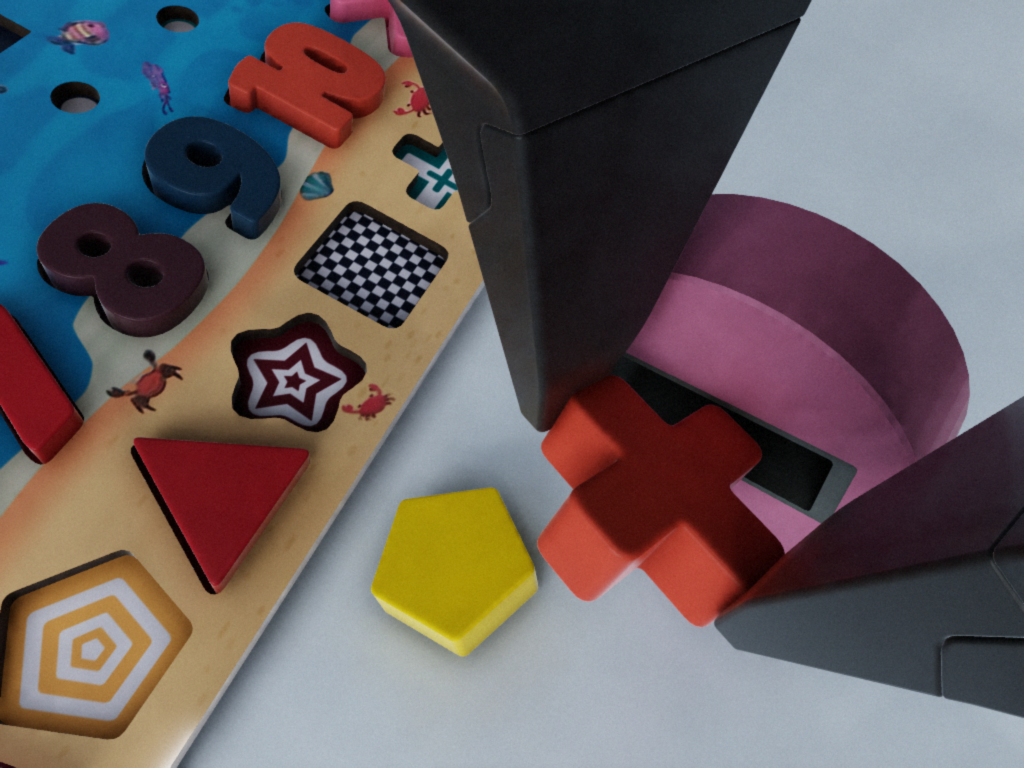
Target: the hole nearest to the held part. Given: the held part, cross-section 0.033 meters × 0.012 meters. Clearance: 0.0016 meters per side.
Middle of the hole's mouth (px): (708, 429)
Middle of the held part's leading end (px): (719, 449)
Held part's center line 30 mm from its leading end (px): (590, 541)
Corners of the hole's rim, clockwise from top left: (610, 349), (834, 462), (809, 512), (610, 404)
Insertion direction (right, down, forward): [0.61, -0.67, 0.42]
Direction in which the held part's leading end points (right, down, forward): [0.71, -0.32, 0.63]
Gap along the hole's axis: 3.8 mm
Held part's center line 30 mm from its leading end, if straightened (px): (607, 611)
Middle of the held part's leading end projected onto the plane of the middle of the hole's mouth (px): (731, 430)

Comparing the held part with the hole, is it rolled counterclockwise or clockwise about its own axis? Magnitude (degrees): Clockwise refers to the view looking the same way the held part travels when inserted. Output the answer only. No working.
Clockwise, 14.8°

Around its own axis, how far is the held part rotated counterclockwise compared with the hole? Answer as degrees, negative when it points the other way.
-14.8

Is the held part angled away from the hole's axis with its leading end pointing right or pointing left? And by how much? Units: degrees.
Right, 12.4°

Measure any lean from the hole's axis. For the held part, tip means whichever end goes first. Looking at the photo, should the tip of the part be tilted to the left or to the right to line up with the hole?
To the left.

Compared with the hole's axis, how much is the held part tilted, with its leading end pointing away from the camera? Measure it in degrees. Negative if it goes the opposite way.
21.0

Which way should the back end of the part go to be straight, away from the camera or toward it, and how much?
Away from the camera, 21.0 degrees.

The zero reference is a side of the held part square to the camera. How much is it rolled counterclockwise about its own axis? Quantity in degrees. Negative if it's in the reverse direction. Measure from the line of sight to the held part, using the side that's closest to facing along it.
8.6

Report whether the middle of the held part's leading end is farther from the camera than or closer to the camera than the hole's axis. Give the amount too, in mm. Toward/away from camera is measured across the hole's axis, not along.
Closer, 3.4 mm
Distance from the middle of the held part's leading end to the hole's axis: 4.5 mm
